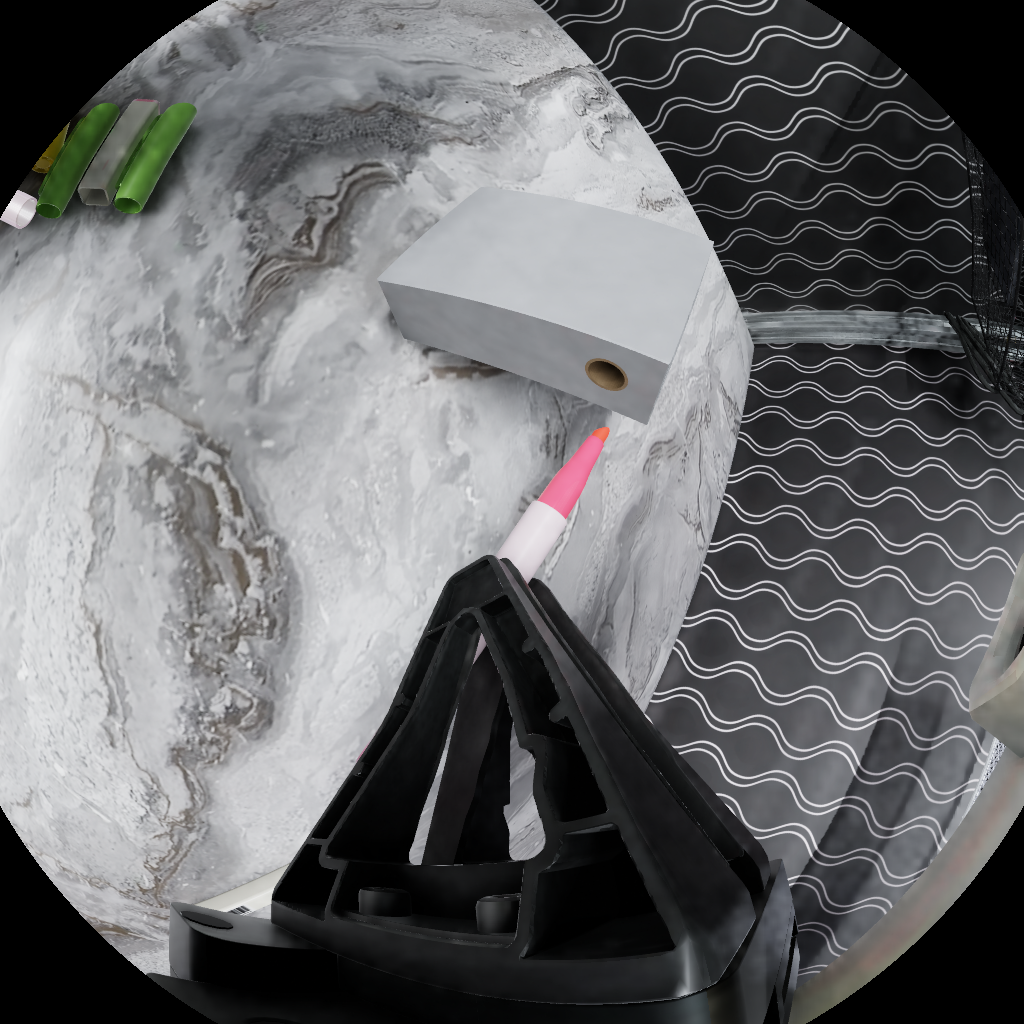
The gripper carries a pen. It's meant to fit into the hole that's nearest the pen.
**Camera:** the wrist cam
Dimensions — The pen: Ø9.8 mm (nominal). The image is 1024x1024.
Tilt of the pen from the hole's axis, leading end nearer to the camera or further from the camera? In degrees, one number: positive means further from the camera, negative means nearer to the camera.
-1
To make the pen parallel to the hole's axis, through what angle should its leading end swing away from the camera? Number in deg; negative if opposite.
+1
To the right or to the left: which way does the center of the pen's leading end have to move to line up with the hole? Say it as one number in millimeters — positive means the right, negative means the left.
-5.7
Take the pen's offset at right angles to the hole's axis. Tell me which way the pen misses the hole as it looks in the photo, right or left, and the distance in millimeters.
Right, 5.7 millimeters
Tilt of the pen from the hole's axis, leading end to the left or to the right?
Right
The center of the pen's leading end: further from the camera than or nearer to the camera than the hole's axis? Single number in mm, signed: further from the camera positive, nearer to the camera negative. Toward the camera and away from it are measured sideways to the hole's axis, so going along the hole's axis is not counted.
+3.2
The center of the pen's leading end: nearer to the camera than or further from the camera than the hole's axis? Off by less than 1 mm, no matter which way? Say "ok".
Further
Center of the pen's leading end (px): x=604, y=427
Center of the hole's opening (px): x=606, y=375
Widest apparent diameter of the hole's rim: 39 px
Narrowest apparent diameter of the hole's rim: 23 px
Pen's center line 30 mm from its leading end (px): x=543, y=522
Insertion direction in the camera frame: [0.46, -0.85, 0.25]
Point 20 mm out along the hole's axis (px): x=576, y=432
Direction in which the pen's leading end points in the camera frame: [0.55, -0.80, 0.22]
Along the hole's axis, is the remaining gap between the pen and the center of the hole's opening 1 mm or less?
No
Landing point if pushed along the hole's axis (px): x=622, y=391
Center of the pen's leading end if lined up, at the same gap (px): x=587, y=411
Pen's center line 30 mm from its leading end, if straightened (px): x=554, y=528
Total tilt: 6°
